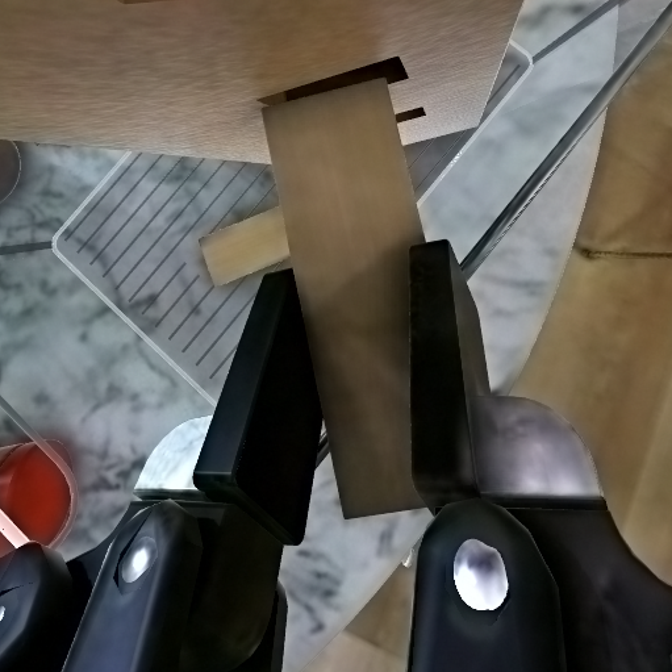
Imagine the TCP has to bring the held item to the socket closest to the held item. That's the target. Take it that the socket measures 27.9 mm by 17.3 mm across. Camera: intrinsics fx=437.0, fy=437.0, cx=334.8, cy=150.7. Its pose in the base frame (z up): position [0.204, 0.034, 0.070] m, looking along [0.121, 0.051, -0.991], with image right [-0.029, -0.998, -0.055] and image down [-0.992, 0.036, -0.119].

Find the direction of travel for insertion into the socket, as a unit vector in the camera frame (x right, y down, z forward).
[-0.22, -0.97, 0.13]
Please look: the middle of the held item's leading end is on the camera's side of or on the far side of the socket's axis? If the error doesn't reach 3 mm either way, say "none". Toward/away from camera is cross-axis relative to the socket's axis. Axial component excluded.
Far side
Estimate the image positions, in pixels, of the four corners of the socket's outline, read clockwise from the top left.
(255,99), (398,55), (409,78), (289,113)
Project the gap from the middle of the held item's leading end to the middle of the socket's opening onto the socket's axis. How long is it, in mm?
0.9 mm
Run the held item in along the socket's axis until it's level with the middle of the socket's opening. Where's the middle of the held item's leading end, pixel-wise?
(326,96)
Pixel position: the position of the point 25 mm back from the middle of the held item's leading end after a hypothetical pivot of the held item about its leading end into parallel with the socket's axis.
(354,217)
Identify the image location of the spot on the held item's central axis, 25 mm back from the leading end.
(353,217)
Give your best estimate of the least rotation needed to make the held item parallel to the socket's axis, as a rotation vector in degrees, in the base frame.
[0, 0, 0]
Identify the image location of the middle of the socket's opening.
(336,88)
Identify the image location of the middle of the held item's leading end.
(327,100)
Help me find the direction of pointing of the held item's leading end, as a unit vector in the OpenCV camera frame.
[-0.22, -0.97, 0.13]
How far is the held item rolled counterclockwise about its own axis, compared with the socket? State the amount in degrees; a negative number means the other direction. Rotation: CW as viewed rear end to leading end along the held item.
-8
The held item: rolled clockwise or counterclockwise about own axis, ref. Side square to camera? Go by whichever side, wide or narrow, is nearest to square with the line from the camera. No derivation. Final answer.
Counterclockwise
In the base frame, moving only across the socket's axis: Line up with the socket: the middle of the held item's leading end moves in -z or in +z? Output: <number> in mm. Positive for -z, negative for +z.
-4.2
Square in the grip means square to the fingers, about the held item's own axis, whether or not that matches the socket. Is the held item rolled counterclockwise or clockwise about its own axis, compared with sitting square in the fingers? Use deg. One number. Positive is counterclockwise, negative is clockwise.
-14
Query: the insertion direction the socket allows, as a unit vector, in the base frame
[0.98, 0.19, 0.00]
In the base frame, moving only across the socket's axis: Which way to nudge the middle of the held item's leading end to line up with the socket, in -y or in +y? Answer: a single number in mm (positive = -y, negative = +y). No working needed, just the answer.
2.4
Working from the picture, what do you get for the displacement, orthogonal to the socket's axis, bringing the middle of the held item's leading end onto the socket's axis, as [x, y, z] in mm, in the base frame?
[0.5, -2.4, 4.2]
